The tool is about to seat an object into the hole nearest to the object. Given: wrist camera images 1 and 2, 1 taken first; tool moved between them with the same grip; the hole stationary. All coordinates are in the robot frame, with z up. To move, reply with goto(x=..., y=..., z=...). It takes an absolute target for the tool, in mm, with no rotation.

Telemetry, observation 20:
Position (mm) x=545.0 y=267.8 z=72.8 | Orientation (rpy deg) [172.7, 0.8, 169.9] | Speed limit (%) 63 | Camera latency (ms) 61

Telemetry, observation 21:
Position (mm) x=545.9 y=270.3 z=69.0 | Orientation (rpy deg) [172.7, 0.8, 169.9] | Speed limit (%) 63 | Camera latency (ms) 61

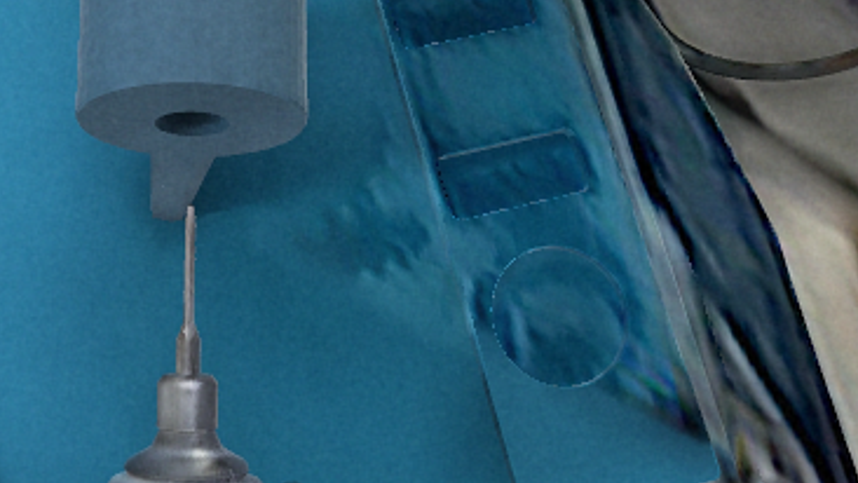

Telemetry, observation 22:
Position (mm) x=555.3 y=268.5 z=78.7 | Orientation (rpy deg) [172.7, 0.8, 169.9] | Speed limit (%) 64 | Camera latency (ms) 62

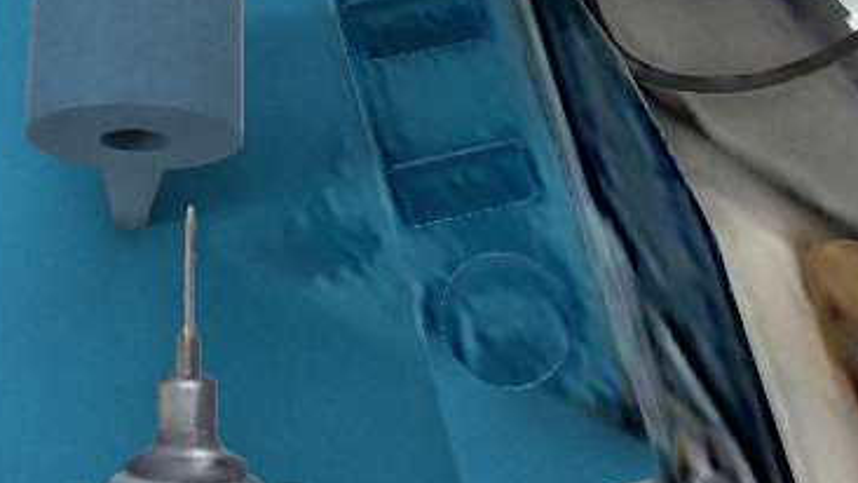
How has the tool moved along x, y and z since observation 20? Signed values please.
x=10.3 y=0.7 z=5.9
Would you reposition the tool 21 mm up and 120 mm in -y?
goto(x=555.3, y=148.5, z=99.7)
